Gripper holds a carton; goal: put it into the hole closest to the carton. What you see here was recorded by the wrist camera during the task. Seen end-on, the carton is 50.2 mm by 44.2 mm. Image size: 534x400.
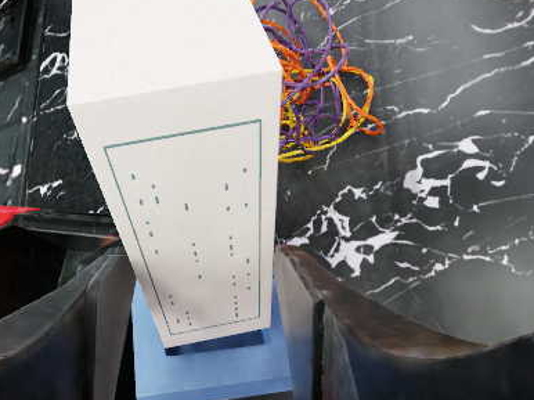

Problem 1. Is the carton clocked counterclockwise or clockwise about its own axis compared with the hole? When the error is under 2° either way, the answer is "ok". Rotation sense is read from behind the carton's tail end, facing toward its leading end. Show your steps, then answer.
Across its leading end, its midline runs from [158, 295] to [256, 276]
Matched to the hole, that would run from [158, 294] to [256, 277]
So it's rolled about 1° counterclockwise
Final answer: ok
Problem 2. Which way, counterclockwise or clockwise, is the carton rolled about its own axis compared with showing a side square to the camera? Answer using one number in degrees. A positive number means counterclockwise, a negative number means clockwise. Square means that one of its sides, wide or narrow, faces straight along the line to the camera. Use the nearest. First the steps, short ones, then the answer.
Across its leading end, its midline runs from [158, 295] to [256, 276]
Square to the camera, that would run from [158, 294] to [256, 277]
So it's rolled about 1° counterclockwise
Final answer: 1
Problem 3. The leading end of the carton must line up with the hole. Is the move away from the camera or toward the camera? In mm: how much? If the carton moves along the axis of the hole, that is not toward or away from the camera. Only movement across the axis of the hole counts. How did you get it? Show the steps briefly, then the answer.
Leading end at [207, 285], hole at [210, 296]
Gap along the axis ≈ 12.2 mm
Pushed straight in, it lands at [206, 299]
Its miss has a component of 3.4 px toward the camera
Scale that way ≈ 1.89 px/mm
Offset = 3.4 / 1.89 = 1.8 mm
Final answer: away, 1.8 mm
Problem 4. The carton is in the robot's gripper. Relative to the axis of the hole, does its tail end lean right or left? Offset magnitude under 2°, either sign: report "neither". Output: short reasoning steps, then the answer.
Leading end at [207, 285]
50 mm back along its center line: [195, 215]
If it were straight, that would be at [216, 212]
The difference has a component of 20.0 px left
At about 2.78 px/mm, that's 20.0 / 2.78 = 7.2 mm
Its tail end leans asin(7.2 / 50) = 8° that way, so its leading end points right
Final answer: left
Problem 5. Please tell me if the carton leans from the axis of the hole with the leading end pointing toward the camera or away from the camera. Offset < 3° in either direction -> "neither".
neither
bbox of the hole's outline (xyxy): [155, 246, 271, 356]
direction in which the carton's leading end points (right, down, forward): [0.07, 0.63, 0.78]
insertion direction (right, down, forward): [-0.08, 0.65, 0.76]
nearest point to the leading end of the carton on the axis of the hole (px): [212, 282]
